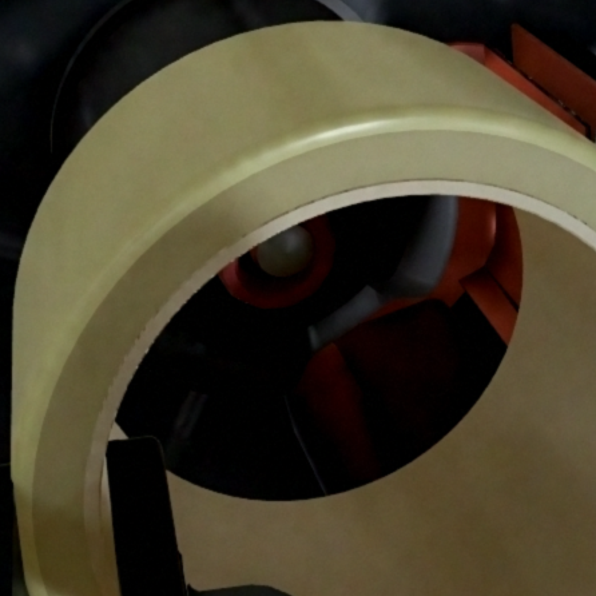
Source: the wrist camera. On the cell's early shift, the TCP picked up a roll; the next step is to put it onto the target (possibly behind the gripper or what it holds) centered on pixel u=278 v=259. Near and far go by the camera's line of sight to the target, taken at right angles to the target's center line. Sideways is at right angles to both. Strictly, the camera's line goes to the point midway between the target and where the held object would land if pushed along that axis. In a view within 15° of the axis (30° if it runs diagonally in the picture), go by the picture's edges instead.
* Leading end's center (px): (310, 300)
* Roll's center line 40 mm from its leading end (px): (379, 435)
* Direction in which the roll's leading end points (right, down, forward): [-0.19, -0.23, 0.95]
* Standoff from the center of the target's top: 22.9 mm
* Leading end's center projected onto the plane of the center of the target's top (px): (278, 235)
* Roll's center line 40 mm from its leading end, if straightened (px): (385, 454)
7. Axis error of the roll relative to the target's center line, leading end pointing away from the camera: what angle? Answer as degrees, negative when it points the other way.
5
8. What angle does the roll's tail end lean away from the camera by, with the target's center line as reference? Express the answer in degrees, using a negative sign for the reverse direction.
-5
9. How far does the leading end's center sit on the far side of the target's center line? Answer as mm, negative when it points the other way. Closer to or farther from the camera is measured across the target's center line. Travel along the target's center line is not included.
-4.5
